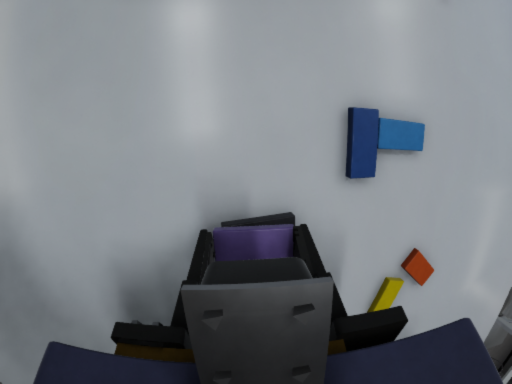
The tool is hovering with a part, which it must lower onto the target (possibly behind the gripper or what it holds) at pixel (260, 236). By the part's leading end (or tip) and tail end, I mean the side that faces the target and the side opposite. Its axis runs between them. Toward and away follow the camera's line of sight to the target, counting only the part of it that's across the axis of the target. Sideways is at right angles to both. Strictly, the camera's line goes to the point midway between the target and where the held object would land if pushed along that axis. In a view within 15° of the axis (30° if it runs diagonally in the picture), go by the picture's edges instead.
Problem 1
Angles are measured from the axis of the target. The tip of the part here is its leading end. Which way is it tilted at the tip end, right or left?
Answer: right

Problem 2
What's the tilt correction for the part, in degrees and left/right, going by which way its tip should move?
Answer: 7° left

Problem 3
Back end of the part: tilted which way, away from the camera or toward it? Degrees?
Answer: Toward the camera, 9°

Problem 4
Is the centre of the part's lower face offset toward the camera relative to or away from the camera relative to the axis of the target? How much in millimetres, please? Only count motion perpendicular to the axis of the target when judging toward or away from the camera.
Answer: Toward, 2 mm

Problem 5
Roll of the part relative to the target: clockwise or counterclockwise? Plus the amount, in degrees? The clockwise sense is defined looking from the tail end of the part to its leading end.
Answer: Clockwise, 3°

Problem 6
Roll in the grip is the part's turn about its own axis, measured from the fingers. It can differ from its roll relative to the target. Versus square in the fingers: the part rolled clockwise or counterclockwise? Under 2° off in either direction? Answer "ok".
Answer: ok

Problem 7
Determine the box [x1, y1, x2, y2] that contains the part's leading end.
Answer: [213, 223, 293, 259]

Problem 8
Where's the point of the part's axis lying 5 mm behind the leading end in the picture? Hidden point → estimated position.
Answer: x=254, y=245

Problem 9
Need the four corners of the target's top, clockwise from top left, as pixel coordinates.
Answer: x=220, y=226, x=295, y=214, x=296, y=245, x=225, y=257

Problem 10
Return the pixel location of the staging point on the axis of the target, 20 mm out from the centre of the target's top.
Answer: x=269, y=253

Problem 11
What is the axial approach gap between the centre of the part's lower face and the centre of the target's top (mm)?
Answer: 7 mm

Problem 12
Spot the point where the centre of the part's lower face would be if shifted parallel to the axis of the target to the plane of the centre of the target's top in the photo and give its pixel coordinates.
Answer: x=251, y=236

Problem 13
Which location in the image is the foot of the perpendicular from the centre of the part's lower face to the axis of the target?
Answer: x=263, y=241
